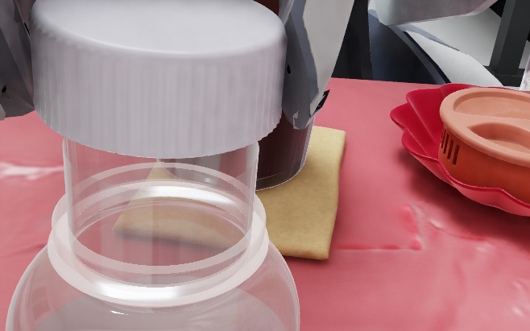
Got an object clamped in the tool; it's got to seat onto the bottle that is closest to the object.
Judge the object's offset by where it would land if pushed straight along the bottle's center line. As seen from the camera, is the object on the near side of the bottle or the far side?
near
